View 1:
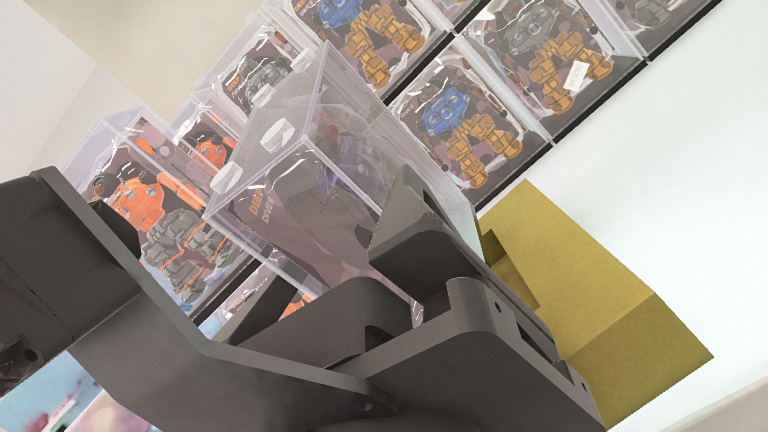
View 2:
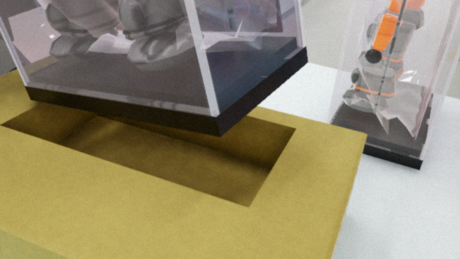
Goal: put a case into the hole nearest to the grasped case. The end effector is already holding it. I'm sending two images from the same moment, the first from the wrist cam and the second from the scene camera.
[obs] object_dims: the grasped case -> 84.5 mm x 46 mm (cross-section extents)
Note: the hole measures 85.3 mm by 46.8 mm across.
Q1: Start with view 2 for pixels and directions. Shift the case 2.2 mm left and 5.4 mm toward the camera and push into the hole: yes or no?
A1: No. Swing the case's back end 15° right and 4° toward the camera, pivoting on its leading end. Roll it 12° counterclockwise, as seen from its back end. Then make that move, and guide it straight in.
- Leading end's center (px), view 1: x=448, y=282
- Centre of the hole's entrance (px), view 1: x=475, y=290
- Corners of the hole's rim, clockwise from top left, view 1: x=431, y=280, x=491, y=228, x=540, y=306, x=453, y=375
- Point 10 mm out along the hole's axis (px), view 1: x=461, y=278
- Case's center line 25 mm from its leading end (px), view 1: x=418, y=253
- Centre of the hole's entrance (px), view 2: x=154, y=126
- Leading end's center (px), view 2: x=160, y=82
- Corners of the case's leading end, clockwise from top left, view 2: x=30, y=100, x=126, y=51, x=308, y=62, x=220, y=137
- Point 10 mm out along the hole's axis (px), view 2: x=153, y=99
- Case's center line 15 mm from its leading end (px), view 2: x=147, y=38
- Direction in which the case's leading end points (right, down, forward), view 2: [0.19, 0.86, 0.47]
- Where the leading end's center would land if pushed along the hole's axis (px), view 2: x=160, y=118
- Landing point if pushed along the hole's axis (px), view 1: x=467, y=299

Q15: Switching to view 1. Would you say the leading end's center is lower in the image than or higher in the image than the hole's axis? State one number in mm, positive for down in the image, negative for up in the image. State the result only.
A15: 5.8
